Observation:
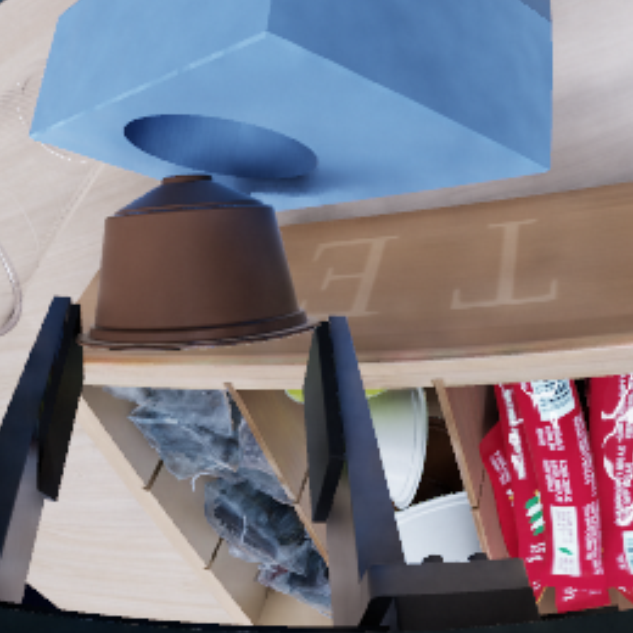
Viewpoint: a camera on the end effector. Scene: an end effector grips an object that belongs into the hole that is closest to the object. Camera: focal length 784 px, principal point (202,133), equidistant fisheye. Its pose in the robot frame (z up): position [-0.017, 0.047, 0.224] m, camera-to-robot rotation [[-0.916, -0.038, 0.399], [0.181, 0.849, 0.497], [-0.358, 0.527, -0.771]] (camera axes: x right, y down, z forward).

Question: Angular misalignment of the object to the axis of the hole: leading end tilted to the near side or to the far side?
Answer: near side
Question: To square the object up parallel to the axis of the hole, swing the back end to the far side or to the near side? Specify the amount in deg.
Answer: 9° to the near side
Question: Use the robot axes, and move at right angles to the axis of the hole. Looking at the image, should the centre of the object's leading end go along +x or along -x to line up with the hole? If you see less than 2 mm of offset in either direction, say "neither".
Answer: -x
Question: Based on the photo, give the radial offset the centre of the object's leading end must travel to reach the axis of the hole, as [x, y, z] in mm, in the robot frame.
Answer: [-6.2, 1.4, -1.1]
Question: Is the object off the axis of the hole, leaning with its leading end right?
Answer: no
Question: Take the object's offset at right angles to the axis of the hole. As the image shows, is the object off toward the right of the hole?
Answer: No
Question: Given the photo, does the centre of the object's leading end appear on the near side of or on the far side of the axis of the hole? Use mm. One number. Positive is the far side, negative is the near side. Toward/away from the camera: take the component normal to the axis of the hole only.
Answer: 0.9
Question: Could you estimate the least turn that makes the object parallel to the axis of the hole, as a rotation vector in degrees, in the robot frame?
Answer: [14, 7, -6]
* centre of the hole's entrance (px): (220,149)
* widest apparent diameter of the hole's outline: 196 px
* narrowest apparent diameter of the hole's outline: 56 px
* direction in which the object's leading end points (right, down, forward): [-0.08, -0.99, 0.14]
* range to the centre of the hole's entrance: 17.7 cm
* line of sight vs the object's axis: 85°
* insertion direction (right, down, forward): [0.17, -0.94, 0.29]
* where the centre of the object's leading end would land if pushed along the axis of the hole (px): (192,145)
